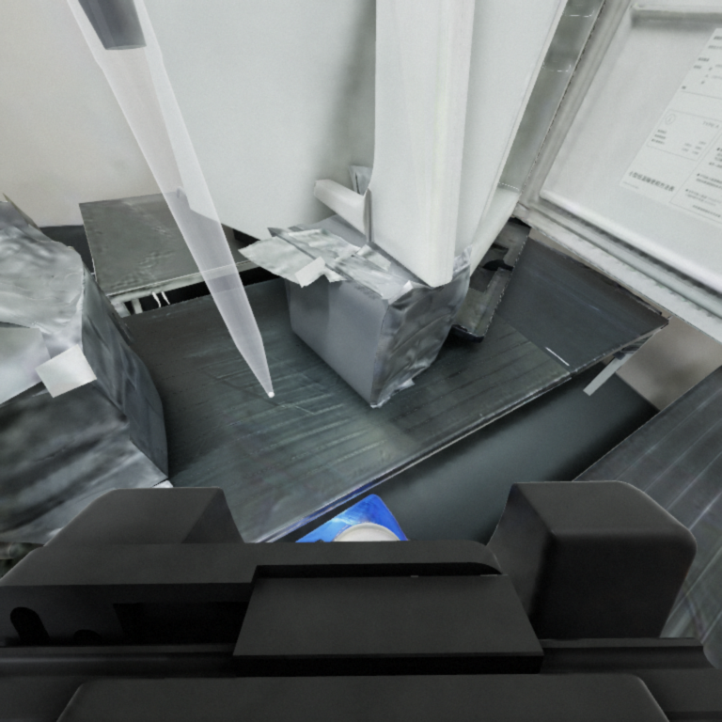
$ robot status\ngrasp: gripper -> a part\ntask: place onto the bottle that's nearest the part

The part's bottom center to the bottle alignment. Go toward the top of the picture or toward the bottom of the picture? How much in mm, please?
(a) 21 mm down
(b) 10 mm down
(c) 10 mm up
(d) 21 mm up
c

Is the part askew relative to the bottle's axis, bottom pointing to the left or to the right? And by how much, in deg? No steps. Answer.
5° right

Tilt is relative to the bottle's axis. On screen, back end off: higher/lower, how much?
Lower, 19°

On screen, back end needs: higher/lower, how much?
Higher, 19°
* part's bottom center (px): (367,571)
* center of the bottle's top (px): (360,553)
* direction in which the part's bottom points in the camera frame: [0.01, 0.40, 0.92]
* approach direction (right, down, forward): [-0.08, 0.67, 0.74]

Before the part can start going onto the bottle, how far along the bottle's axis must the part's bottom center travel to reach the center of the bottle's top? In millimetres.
Hard to tell when looking along the axis: roughly 0 to 18 mm. A look from the side would settle it.
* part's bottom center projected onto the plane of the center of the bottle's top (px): (364,576)
